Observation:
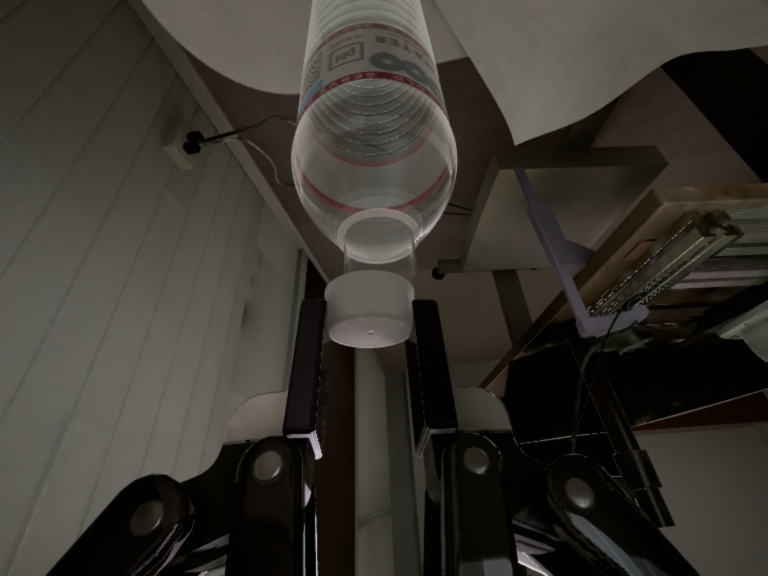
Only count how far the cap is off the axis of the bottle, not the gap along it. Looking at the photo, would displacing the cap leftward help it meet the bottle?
No

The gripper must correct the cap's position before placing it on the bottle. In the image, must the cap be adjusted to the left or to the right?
To the right
